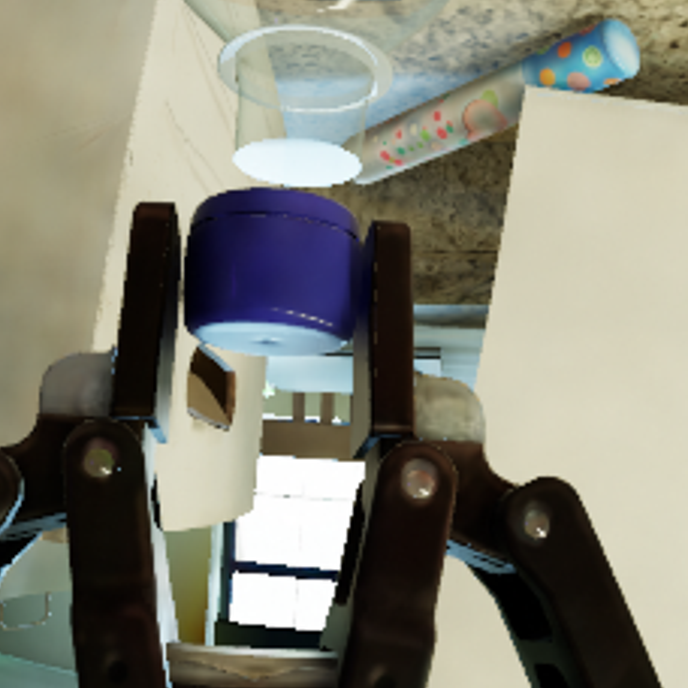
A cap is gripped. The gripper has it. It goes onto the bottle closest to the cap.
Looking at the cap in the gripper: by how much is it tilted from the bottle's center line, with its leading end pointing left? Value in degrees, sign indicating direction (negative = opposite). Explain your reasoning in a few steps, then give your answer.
Leading end at (276,220)
20 mm back along its center line: (268,328)
If it were straight, that would be at (268,330)
The difference has a component of 0.4 px right
At about 5.83 px/mm, that's 0.4 / 5.83 = 0.1 mm
Its tail end leans asin(0.1 / 20) = 0° that way
So: 0
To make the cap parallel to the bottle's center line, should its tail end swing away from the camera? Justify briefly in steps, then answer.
If it were straight, the cap would be seen about 72° from end-on
It's seen about 68° from end-on
Its tail end leans 72 - 68 = 4° toward the camera, so its leading end points away from the camera
So: yes
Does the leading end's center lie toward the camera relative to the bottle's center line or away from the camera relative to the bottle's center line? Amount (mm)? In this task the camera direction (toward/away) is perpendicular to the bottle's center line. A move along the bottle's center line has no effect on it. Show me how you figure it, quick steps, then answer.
Leading end at (276,220), bottle at (297,164)
Gap along the axis ≈ 9.7 mm
Pushed straight on, it lands at (280,169)
Its miss has a component of 6.4 px away from the camera
Scale that way ≈ 2.02 px/mm
Offset = 6.4 / 2.02 = 3.2 mm
So: away, 3.2 mm
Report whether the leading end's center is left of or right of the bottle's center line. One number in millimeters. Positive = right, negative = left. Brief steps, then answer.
Leading end at (276,220), bottle at (297,164)
Gap along the axis ≈ 9.7 mm
Pushed straight on, it lands at (280,169)
Its miss has a component of 15.9 px left
Scale that way ≈ 5.52 px/mm
Offset = 15.9 / 5.52 = 2.9 mm
So: -2.9
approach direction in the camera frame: [0.06, -0.95, 0.31]
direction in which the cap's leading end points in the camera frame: [0.05, -0.93, 0.37]
